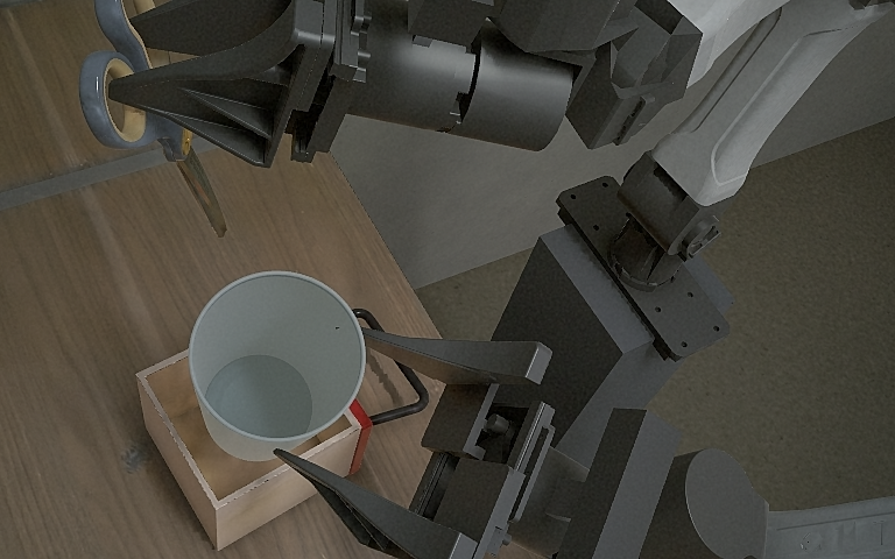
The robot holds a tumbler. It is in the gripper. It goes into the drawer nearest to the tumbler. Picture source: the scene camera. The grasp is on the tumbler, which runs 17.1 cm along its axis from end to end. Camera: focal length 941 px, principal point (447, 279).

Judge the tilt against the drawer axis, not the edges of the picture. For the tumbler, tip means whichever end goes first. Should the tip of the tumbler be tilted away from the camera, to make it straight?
No

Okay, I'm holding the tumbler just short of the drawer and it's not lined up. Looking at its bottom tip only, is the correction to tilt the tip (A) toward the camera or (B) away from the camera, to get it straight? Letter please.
A

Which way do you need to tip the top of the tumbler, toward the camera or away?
away

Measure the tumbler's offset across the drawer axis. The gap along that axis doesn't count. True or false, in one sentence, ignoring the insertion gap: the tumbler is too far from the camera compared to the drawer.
False, it is not too far from the camera.

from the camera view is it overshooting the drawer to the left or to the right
to the right

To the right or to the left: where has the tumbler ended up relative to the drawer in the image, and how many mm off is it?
To the right, 6.2 mm

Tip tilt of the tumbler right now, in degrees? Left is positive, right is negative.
+3°

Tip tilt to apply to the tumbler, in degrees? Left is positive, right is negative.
-3°

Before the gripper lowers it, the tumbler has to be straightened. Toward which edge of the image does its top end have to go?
Left
